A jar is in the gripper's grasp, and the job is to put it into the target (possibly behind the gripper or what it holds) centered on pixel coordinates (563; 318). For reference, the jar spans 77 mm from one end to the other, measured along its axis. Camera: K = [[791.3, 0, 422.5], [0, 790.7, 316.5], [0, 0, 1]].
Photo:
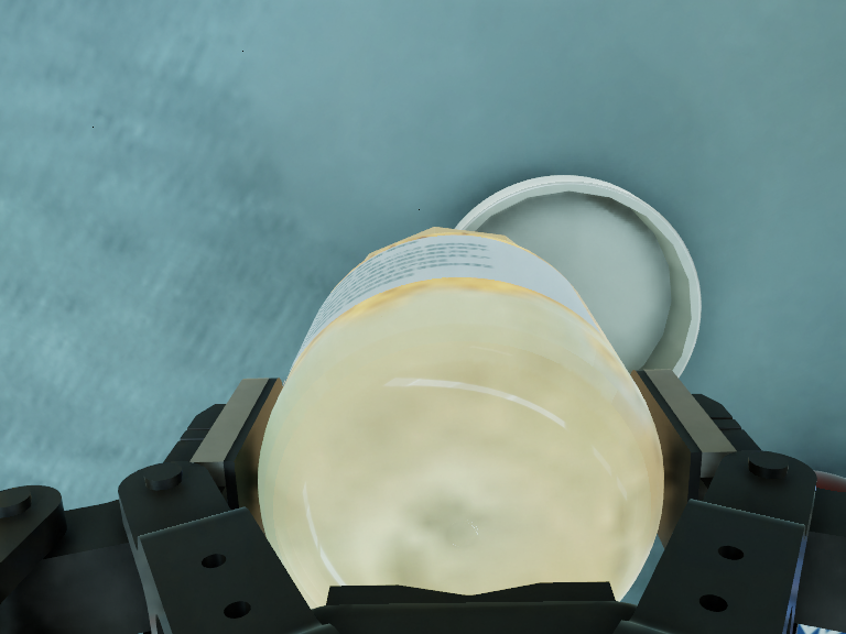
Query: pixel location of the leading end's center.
(451, 354)
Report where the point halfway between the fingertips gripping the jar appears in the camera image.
(456, 421)
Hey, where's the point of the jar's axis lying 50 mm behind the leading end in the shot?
(457, 449)
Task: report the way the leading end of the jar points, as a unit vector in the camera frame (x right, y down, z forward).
[0.01, -0.30, 0.95]
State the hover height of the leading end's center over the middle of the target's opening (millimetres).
13.2 mm
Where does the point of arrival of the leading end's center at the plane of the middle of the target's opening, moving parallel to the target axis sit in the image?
(451, 337)
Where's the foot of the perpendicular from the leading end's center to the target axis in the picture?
(571, 334)
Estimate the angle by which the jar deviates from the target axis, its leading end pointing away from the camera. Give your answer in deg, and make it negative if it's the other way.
-1
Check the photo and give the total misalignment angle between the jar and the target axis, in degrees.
1 degree
